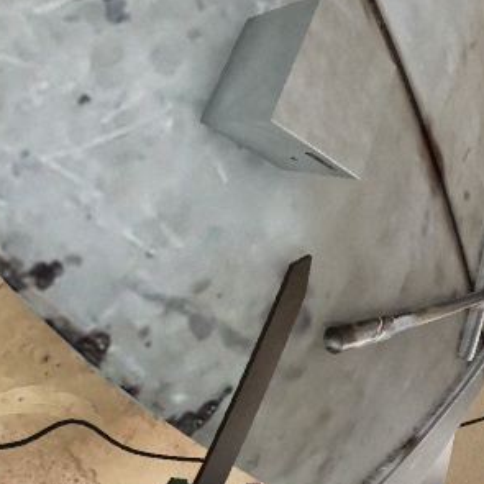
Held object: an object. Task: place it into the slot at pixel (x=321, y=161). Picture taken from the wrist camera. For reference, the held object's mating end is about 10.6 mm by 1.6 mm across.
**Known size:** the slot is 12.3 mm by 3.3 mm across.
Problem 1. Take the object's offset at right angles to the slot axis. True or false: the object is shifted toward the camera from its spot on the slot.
True
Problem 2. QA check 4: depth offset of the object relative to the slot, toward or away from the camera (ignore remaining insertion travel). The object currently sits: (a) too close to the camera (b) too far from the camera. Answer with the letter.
a
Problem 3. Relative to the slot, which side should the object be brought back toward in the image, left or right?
Left
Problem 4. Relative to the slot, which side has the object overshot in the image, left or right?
Right
